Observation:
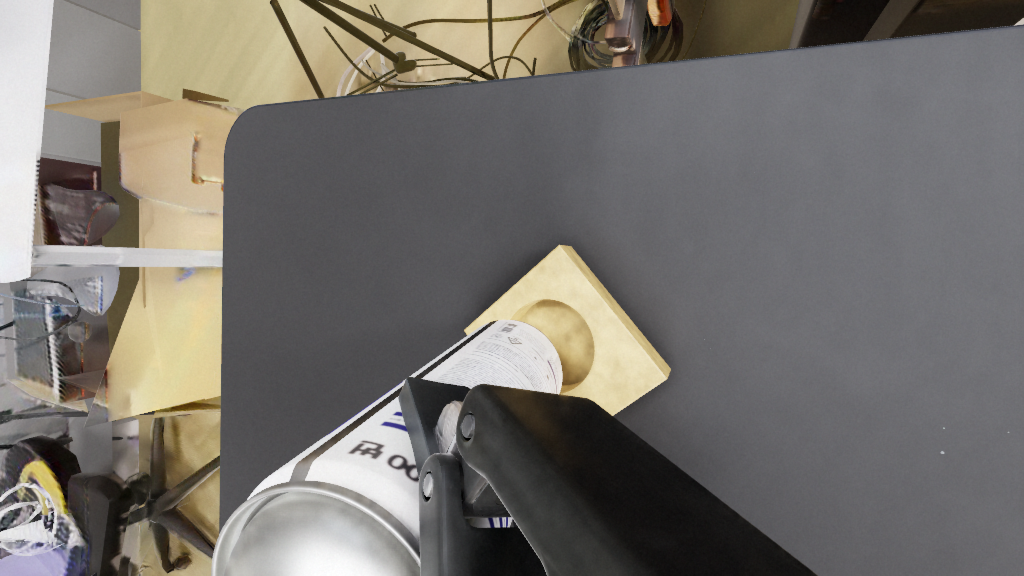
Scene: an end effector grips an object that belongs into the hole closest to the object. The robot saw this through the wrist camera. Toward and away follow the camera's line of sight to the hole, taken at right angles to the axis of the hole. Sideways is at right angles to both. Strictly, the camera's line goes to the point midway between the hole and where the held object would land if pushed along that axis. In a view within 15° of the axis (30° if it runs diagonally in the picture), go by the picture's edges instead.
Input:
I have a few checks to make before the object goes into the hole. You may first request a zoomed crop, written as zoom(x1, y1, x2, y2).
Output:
zoom(100, 26, 650, 576)
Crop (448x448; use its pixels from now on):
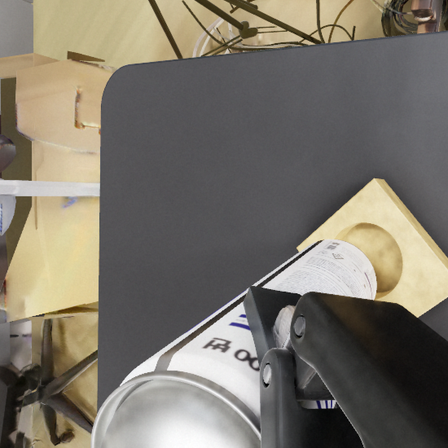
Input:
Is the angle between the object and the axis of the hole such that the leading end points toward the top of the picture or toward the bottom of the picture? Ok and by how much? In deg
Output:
up, 9°
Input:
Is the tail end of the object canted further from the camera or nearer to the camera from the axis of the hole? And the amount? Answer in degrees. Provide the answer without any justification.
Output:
nearer, 7°
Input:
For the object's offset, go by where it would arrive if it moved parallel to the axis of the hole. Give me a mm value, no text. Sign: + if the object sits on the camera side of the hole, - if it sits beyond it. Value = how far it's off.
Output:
-9.9
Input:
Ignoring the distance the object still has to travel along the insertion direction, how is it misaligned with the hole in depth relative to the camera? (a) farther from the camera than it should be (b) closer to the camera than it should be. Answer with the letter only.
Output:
a
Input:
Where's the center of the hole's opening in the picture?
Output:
[364, 261]
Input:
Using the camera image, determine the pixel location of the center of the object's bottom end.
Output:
[334, 279]
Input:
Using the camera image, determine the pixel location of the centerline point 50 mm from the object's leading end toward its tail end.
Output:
[313, 306]
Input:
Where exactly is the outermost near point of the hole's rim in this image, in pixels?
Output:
[397, 244]
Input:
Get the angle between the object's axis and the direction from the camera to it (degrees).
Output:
23°
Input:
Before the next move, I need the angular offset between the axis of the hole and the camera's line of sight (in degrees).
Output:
22°
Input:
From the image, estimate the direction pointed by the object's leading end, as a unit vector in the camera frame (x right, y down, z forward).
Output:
[0.24, -0.13, 0.96]
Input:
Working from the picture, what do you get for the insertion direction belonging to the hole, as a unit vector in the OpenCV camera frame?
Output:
[0.41, -0.05, 0.91]
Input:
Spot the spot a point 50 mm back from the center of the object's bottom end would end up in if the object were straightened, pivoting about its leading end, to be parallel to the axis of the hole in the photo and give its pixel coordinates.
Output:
[299, 298]
